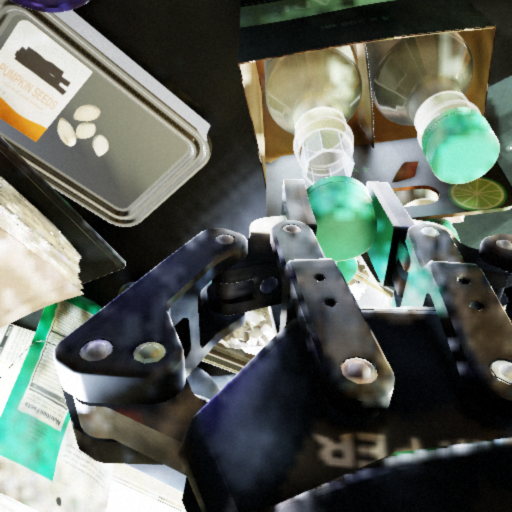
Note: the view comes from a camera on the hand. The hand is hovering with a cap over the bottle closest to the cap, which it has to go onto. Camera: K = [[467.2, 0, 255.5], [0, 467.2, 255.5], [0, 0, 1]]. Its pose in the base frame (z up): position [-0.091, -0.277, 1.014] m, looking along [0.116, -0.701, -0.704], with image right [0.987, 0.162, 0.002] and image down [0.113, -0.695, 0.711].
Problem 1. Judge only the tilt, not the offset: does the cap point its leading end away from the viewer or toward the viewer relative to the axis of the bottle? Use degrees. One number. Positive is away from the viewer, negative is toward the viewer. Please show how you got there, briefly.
Leading end at (334, 203)
10 mm back along its center line: (338, 222)
If it were straight, that would be at (338, 221)
The difference has a component of 0.3 px away from the viewer
At about 2.15 px/mm, that's 0.3 / 2.15 = 0.1 mm
Its tail end leans asin(0.1 / 10) = 1° that way, so its leading end points toward the viewer
=> -1
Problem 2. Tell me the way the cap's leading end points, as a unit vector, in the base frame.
[0.00, 0.01, -1.00]
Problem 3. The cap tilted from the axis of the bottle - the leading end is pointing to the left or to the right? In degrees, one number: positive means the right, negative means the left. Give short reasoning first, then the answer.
Leading end at (334, 203)
10 mm back along its center line: (338, 222)
If it were straight, that would be at (338, 221)
The difference has a component of 0.1 px to the left
At about 2.94 px/mm, that's 0.1 / 2.94 = 0.0 mm
Its tail end leans asin(0.0 / 10) = 0° that way
=> 0
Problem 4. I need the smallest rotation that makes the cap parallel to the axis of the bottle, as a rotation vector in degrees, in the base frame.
[-1, 0, 0]
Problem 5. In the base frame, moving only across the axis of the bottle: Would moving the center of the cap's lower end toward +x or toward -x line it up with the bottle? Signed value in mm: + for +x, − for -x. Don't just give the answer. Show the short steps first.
Move to the right ≈ 0.1 mm, along [0.91, 0.41, 0.00]
Move away from the viewer ≈ 2.3 mm, along [0.41, -0.91, 0.00]
x: 0.1 × 0.91 + 2.3 × 0.41 = 1.0 mm
=> +1.0
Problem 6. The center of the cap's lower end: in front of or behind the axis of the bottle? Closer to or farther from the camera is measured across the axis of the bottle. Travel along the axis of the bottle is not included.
in front
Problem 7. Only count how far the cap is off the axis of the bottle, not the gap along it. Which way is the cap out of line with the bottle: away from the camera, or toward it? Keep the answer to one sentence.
It is out of line toward the camera.
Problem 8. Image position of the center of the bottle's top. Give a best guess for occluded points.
(328, 170)
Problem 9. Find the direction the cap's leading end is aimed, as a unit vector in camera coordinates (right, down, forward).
[0.00, -0.72, 0.69]
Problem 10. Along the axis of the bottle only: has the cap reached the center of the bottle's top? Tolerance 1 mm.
no
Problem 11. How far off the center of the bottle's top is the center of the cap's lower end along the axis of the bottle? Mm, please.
24.0 mm
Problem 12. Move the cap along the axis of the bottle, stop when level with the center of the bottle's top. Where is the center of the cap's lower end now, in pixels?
(327, 165)
